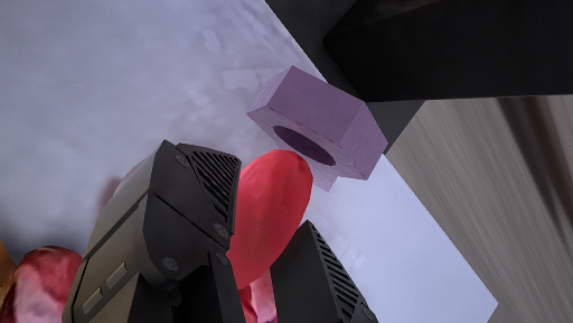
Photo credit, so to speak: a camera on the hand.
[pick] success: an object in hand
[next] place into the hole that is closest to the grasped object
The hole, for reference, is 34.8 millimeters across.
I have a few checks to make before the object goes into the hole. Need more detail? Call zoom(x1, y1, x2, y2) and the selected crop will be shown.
zoom(220, 100, 430, 310)
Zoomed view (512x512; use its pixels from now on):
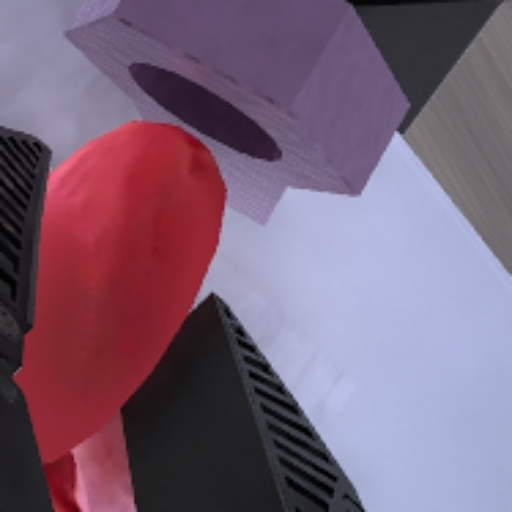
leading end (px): (192, 140)
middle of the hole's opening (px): (204, 113)
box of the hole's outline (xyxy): [129, 62, 281, 161]
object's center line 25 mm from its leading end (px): (114, 243)
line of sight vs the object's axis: 76°
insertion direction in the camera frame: [0.52, -0.84, 0.17]
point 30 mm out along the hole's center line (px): (123, 245)
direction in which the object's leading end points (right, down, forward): [0.59, -0.78, 0.22]
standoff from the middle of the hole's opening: 5.8 mm
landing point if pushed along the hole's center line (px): (207, 115)

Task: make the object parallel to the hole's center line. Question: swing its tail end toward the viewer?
no

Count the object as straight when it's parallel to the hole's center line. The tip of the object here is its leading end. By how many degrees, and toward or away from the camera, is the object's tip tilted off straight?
3 degrees, away from the camera.

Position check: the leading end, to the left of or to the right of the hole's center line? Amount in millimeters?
right, 0.7 mm

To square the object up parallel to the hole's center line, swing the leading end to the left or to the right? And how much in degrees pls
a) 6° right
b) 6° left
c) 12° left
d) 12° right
b

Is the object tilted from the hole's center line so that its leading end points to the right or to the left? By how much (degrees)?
right, 6°
